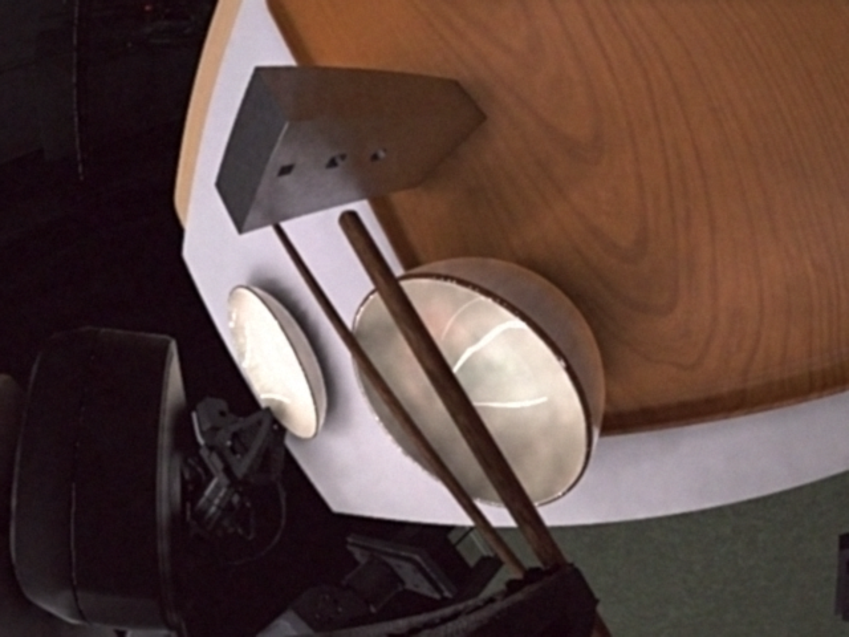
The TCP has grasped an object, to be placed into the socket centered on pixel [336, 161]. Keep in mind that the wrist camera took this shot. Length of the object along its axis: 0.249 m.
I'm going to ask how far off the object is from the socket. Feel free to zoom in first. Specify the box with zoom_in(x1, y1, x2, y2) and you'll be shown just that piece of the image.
zoom_in(240, 110, 420, 290)
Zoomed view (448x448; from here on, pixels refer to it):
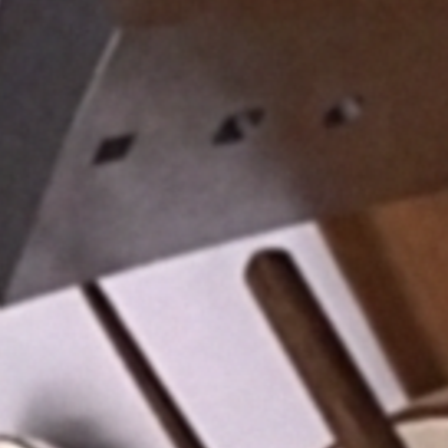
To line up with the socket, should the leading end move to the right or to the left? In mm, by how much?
Right, 6.8 mm
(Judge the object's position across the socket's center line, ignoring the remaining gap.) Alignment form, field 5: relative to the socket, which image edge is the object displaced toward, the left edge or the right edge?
Left edge
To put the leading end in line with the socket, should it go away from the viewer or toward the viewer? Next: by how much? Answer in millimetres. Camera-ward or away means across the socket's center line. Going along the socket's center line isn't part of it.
Away, 5.6 mm
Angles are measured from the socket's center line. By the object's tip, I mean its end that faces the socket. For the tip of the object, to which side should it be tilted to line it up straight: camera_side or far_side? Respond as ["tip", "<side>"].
["tip", "camera_side"]
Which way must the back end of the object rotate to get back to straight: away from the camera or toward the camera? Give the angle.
Away from the camera, 16°
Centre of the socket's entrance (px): [238, 127]
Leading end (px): [264, 261]
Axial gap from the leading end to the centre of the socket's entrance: 21.7 mm
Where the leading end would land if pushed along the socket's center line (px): [187, 138]
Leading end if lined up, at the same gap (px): [314, 246]
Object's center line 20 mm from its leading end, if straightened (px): [343, 388]
